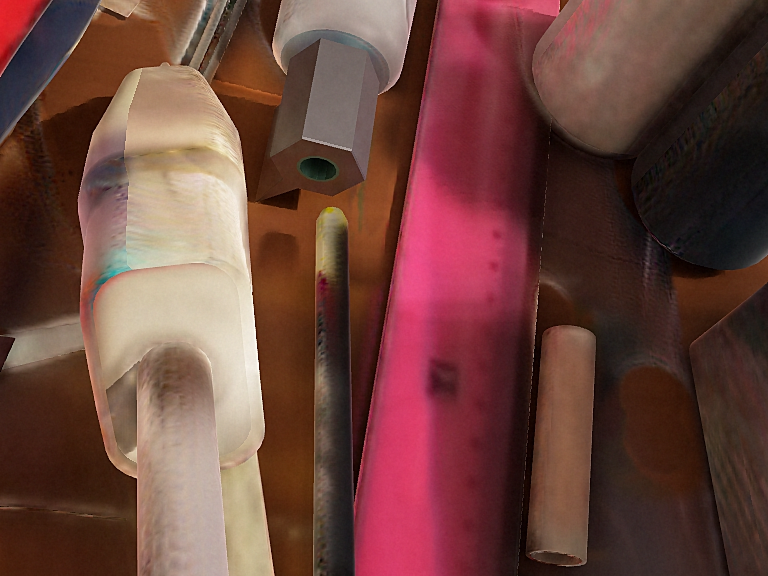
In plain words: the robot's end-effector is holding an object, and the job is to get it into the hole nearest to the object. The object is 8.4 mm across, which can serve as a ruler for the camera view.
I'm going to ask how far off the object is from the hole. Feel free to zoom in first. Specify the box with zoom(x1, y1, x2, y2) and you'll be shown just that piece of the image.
zoom(240, 130, 440, 330)
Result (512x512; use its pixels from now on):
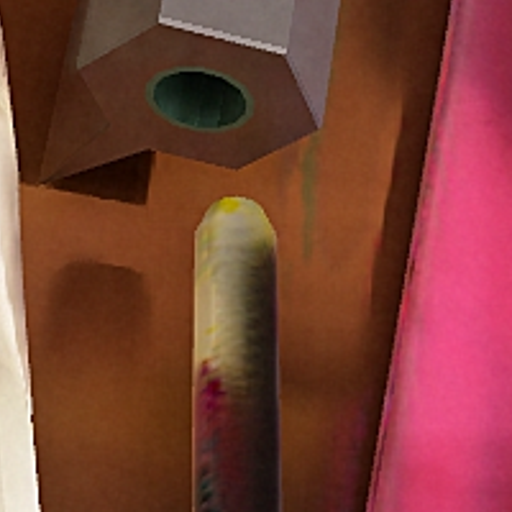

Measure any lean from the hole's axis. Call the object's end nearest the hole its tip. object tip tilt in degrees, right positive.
-7

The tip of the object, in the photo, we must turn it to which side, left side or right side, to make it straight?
right

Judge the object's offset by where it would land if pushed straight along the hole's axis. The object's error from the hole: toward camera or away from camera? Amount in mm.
Away from camera, 7.7 mm.

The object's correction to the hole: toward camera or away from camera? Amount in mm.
Toward camera, 7.7 mm.

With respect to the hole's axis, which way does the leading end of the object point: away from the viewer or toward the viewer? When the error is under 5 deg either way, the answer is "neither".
away

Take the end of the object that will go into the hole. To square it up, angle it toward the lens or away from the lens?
Toward the lens
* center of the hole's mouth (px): (199, 100)
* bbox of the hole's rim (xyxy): [153, 71, 246, 127]
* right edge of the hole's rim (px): (246, 108)
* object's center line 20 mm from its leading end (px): (236, 372)
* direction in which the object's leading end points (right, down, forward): [-0.04, -0.80, 0.60]
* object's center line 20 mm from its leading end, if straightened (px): (207, 387)
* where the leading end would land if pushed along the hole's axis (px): (245, 151)
